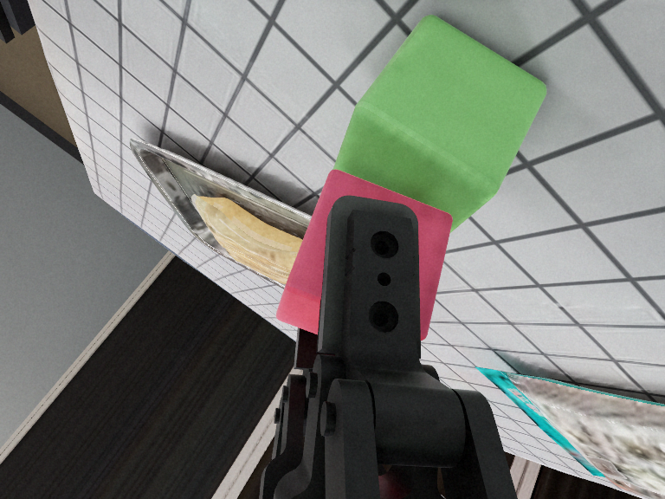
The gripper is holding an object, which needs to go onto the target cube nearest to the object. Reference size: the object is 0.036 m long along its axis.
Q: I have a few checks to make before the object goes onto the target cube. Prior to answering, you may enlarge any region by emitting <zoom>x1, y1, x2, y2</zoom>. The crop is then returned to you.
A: <zoom>300, 0, 630, 330</zoom>
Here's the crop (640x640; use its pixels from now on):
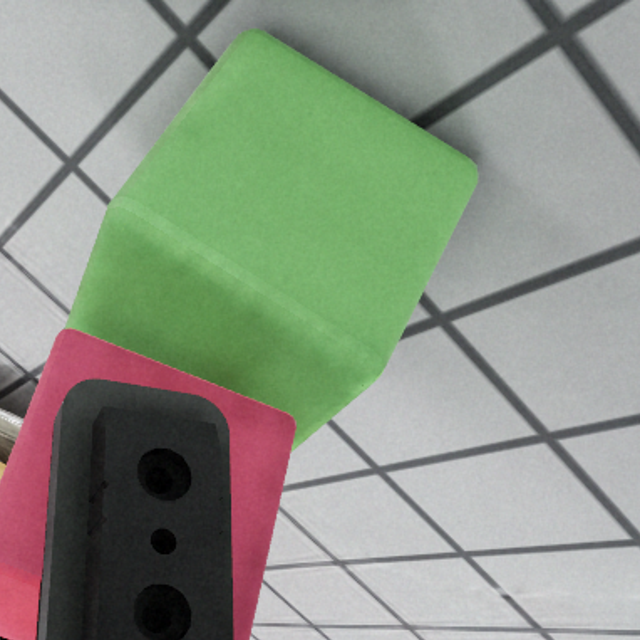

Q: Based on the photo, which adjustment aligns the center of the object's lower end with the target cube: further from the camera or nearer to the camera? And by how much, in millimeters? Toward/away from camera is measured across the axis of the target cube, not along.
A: 7.2 mm further

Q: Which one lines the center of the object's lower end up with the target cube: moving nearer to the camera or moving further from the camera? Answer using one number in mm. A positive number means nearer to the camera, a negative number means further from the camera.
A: -7.2

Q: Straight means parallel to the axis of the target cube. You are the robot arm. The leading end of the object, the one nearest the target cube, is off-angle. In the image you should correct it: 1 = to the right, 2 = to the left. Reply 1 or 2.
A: 1

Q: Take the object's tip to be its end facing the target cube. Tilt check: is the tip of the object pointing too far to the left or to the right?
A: left

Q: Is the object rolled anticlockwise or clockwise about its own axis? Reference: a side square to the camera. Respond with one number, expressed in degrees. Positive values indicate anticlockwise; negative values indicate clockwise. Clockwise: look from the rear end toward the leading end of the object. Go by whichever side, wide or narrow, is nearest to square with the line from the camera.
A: -9

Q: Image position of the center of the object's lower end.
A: (147, 421)

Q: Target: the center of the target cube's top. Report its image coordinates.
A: (188, 371)

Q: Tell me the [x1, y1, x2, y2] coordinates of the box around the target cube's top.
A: [52, 212, 375, 488]

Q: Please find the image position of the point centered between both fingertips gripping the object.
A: (100, 497)

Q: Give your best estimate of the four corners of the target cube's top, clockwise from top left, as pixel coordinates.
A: (107, 212), (375, 381), (247, 488), (52, 363)

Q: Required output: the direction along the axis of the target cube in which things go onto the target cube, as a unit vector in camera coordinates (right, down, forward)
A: [0.51, -0.77, 0.38]

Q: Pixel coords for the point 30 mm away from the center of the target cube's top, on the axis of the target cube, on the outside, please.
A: (103, 506)

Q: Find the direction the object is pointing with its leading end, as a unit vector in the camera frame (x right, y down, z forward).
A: [0.30, -0.86, 0.41]

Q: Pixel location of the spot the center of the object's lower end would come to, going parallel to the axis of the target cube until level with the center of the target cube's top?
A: (194, 346)
